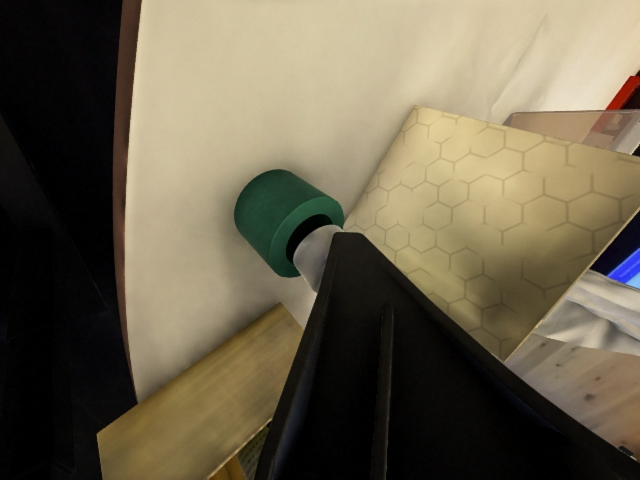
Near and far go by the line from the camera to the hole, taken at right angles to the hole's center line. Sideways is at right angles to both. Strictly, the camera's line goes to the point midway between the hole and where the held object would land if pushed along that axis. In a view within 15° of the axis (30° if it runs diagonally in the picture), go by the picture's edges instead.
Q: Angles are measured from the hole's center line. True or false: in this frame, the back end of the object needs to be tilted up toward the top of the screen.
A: True
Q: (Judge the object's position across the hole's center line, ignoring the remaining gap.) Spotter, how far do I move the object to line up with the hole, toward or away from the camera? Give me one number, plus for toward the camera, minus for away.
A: +2.0 mm
